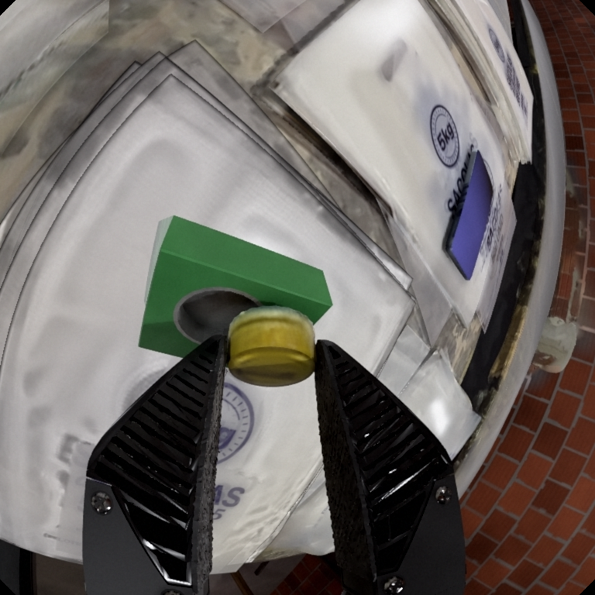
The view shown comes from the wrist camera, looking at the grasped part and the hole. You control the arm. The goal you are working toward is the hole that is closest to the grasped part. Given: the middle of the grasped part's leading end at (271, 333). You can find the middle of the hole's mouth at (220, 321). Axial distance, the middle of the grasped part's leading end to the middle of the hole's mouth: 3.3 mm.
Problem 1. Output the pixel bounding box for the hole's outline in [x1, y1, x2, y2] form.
[177, 290, 264, 346]
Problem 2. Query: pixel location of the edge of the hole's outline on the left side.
(177, 322)
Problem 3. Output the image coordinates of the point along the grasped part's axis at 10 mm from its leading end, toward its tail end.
(271, 359)
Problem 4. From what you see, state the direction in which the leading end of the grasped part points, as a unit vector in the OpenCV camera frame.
[-0.05, -0.74, 0.67]
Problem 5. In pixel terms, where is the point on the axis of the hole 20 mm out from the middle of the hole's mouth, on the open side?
(218, 376)
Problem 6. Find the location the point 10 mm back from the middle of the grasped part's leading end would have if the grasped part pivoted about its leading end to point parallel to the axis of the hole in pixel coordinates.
(274, 359)
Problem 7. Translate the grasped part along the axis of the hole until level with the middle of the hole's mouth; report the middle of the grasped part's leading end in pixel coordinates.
(271, 325)
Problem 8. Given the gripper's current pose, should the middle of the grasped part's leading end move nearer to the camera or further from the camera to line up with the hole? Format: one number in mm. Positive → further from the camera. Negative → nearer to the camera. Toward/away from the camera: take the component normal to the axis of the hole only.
-2.4
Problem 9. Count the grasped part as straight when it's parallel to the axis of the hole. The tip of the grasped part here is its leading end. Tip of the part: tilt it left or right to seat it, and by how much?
Left by 5°
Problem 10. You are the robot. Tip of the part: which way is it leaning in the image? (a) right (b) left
a
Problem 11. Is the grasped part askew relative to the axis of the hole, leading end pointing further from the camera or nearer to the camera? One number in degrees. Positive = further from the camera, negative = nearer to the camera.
-2
